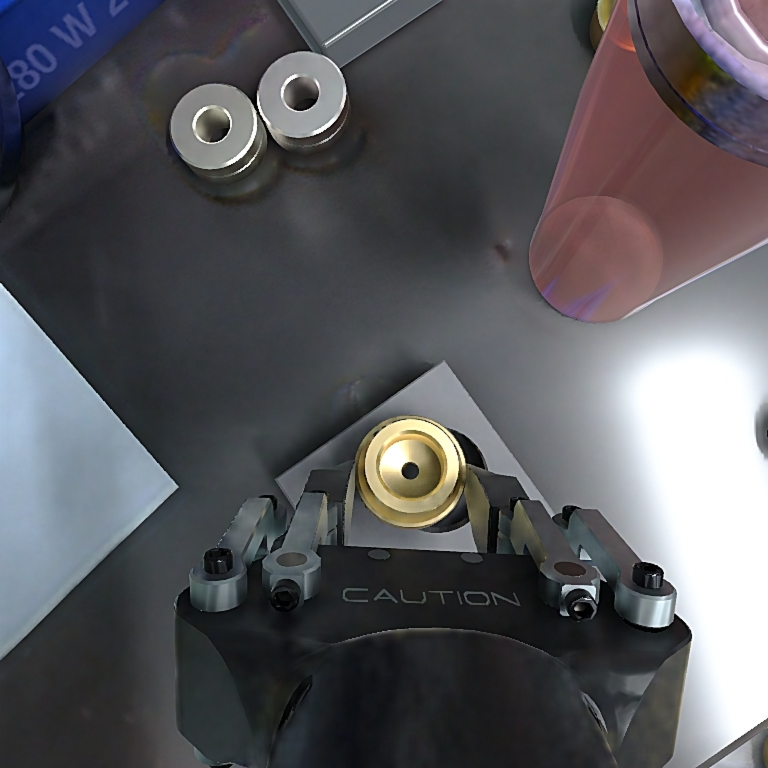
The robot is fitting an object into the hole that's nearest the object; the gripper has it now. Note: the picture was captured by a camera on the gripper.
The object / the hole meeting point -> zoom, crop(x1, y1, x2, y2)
crop(230, 310, 540, 620)
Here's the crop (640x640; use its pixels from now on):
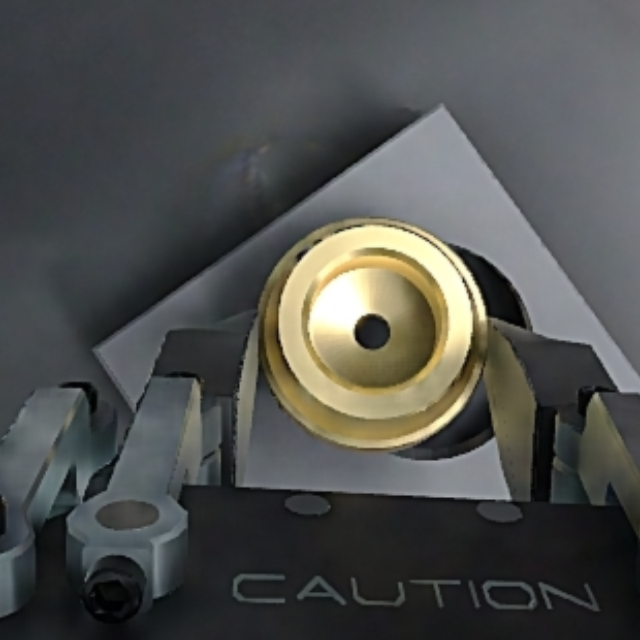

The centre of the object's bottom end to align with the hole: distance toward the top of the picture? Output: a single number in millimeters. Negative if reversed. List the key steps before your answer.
Leading end at (368, 341), hole at (425, 349)
Gap along the axis ≈ 9.2 mm
Pushed straight in, it lands at (370, 338)
Its miss has a component of 10.5 px toward the top of the picture
Scale that way ≈ 5.3 px/mm
Offset = 10.5 / 5.3 = 2.0 mm
Answer: -2.0

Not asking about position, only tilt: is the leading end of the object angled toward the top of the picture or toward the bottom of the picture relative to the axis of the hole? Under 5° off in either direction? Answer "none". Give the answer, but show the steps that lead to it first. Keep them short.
Leading end at (368, 341)
20 mm back along its center line: (373, 326)
If it were straight, that would be at (364, 349)
The difference has a component of 22.8 px toward the top of the picture
At about 6.0 px/mm, that's 22.8 / 6.0 = 3.8 mm
Its back end leans asin(3.8 / 20) = 11° that way, so its leading end points toward the bottom of the picture
Answer: down

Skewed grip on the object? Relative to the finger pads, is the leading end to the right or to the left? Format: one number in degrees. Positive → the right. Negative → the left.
0

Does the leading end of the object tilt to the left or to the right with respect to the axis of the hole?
left
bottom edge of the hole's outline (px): (425, 460)
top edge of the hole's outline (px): (424, 240)
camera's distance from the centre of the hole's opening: 24.4 cm
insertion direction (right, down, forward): [0.08, 0.09, 0.99]
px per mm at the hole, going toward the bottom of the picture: 5.3
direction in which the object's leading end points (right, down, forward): [0.00, 0.27, 0.96]
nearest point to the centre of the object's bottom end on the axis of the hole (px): (425, 353)
